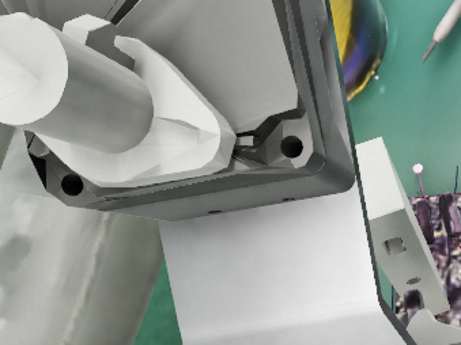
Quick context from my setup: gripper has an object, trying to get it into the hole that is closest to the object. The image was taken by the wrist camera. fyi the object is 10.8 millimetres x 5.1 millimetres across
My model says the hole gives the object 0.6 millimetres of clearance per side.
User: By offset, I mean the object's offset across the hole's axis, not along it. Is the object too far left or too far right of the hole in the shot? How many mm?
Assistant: Right, 1.3 mm
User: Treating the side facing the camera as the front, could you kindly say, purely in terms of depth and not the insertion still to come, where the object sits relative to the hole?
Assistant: Behind it
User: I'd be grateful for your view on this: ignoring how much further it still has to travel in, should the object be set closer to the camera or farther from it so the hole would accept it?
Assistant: closer
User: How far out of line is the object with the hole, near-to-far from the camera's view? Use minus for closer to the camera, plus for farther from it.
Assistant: +8.2 mm
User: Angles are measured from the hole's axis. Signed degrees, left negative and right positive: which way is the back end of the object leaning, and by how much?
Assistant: -10°
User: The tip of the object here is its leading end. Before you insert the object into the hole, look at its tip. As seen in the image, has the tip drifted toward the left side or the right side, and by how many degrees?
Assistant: The right side, 10 degrees
